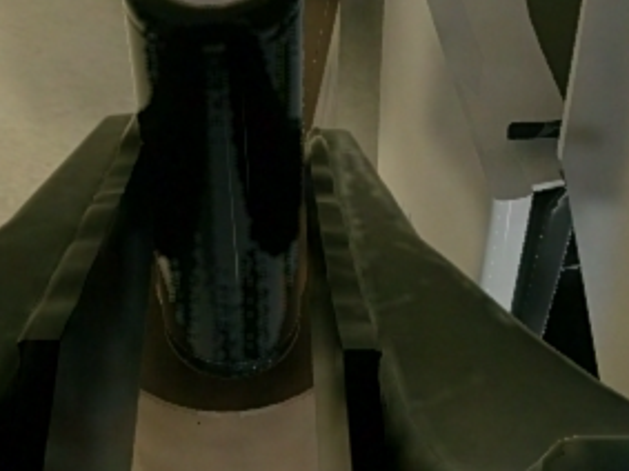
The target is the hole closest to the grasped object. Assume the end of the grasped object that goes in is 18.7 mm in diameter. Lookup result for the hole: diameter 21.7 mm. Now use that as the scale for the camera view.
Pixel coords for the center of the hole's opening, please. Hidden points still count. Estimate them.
(230, 270)
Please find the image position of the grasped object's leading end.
(232, 319)
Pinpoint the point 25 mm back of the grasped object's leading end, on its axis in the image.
(226, 206)
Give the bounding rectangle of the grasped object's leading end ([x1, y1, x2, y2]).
[164, 261, 300, 383]
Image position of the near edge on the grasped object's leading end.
(237, 383)
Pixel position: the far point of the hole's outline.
(225, 206)
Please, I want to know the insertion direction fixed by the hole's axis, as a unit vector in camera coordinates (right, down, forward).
[0.02, 0.74, 0.67]
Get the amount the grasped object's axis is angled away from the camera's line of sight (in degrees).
31.9
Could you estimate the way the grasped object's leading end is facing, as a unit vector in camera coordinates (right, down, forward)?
[0.01, 0.76, 0.65]
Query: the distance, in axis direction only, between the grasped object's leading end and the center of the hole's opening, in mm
2
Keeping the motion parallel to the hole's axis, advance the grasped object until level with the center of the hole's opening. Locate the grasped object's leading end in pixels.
(233, 328)
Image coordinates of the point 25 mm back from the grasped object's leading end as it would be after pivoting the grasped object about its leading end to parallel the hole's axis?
(223, 210)
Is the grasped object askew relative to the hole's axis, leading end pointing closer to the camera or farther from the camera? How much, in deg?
1.3° closer
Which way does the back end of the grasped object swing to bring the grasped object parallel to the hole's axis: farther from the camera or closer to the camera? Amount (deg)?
1.3° closer
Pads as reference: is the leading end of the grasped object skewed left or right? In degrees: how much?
0.0°
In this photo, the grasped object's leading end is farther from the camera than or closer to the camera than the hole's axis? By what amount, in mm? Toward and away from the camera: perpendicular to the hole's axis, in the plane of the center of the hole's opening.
9 mm closer
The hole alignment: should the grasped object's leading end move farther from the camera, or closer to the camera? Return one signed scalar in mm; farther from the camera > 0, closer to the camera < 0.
+9
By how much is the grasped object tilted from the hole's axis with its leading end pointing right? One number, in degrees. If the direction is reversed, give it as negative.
-0.9
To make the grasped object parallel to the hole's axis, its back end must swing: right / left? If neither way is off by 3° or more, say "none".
none
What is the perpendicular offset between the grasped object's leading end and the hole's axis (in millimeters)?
9
